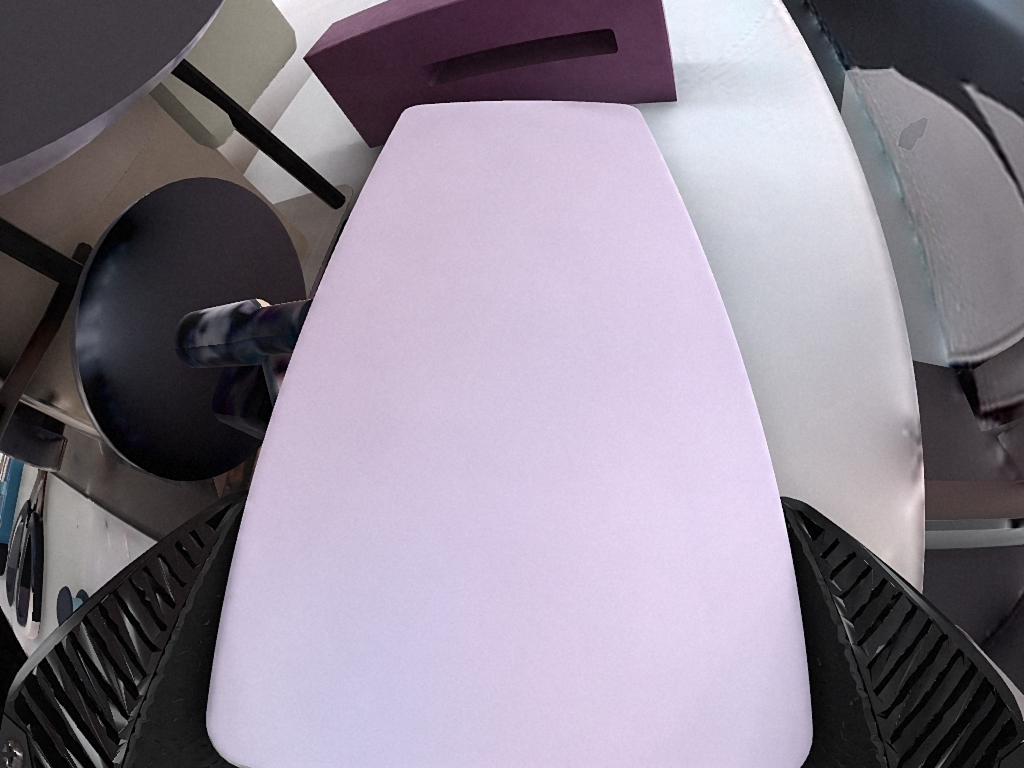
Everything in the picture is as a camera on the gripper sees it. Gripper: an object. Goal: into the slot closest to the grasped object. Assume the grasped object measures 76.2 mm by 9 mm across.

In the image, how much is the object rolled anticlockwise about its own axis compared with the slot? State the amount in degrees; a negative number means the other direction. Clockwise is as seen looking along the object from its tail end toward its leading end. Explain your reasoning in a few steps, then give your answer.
Across its leading end, its midline runs from x=412, y=116 to x=630, y=115
Matched to the slot, that would run from x=420, y=142 to x=629, y=87
So it's rolled about 16° clockwise
Answer: -16
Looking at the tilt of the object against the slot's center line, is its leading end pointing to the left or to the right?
left
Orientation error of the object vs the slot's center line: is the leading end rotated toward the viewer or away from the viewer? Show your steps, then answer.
If it were straight, the object would be seen about 38° from end-on
It's seen about 22° from end-on
Its tail end leans 38 - 22 = 16° toward the viewer, so its leading end points away from the viewer
Answer: away
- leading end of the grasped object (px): x=521, y=111
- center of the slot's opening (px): x=513, y=56
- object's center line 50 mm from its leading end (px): x=519, y=186
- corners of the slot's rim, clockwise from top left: x=417, y=67, x=613, y=28, x=619, y=52, x=428, y=87
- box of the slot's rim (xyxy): [417, 28, 619, 87]
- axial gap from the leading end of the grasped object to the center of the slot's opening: 35.3 mm
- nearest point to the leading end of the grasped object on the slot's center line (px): x=494, y=108
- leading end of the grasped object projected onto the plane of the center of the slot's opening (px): x=536, y=58
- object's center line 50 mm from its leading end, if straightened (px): x=490, y=224
